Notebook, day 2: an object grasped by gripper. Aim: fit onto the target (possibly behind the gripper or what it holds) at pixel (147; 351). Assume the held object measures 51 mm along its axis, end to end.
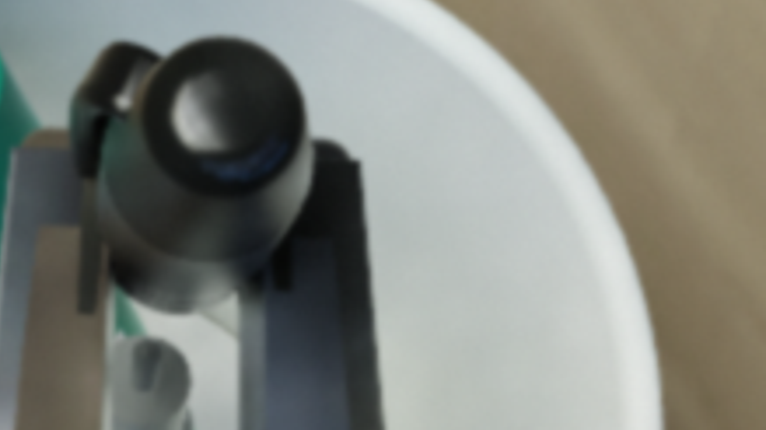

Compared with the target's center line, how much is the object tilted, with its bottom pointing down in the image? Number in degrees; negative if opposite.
-7.2

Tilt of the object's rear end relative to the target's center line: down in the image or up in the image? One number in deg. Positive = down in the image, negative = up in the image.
7.2

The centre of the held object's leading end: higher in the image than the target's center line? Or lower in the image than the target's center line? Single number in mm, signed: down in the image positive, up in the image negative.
-5.8

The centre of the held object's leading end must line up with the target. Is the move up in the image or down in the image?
Down

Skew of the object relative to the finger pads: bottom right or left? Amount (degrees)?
Left, 0.4°

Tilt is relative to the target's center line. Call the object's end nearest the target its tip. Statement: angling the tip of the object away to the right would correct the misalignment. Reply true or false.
false
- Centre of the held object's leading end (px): x=179, y=234
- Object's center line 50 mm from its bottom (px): x=222, y=109
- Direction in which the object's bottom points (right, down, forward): [-0.06, 0.17, 0.98]

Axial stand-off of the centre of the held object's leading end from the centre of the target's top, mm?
Hard to tell from nearly end-on: probably 13 to 27 mm. A look from the side would settle it.
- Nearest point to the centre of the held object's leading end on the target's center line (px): x=160, y=309
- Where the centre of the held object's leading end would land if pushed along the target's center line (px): x=164, y=285
